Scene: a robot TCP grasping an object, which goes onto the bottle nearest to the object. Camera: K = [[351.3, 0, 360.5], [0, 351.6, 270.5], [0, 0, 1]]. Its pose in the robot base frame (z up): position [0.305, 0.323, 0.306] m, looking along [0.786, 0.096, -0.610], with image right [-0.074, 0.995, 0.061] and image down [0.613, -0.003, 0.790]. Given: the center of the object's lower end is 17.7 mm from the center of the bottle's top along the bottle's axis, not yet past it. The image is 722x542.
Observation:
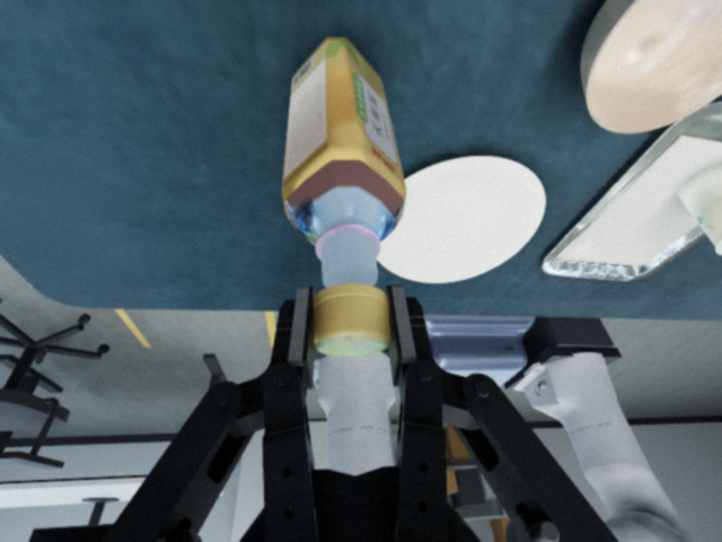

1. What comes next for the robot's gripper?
Tilt the object's back end 7.8° closer to the camera, pivoting on its leading end. Move the object 9.2 mm farther from the camera. Then guide it straight on.
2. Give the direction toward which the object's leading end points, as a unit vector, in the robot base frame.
[-0.14, 0.00, -0.99]
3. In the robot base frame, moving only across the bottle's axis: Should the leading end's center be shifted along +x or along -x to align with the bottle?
+x
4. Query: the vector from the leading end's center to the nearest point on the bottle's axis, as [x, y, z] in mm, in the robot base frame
[9.2, 1.1, 0.0]
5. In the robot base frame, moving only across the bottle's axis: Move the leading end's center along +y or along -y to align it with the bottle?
+y
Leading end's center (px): (350, 300)
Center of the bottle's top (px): (350, 279)
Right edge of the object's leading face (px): (386, 298)
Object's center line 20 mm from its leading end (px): (351, 344)
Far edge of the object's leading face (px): (351, 314)
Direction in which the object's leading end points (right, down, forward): [-0.05, -0.87, 0.50]
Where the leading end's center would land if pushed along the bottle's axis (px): (348, 268)
